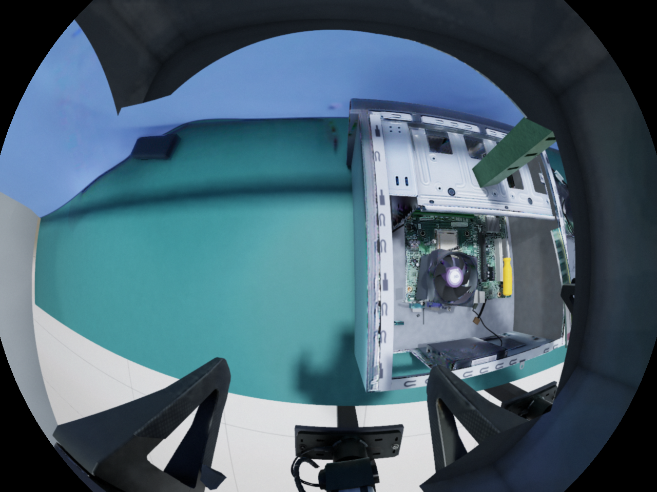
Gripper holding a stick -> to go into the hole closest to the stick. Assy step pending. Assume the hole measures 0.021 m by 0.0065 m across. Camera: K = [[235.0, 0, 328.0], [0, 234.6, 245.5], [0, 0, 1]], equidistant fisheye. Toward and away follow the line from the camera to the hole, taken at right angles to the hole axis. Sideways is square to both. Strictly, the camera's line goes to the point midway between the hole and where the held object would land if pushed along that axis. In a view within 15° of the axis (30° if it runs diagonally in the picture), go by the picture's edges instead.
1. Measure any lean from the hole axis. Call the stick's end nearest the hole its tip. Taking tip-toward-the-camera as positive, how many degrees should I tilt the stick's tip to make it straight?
5 degrees
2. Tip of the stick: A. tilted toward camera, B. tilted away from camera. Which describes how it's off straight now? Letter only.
B
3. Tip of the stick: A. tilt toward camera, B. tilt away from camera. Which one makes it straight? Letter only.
A
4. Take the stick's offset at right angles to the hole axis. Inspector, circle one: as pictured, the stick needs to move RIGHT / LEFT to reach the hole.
Right
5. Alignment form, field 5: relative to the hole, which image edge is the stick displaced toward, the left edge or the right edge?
Left edge
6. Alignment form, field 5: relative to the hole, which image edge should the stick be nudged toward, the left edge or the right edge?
Right edge
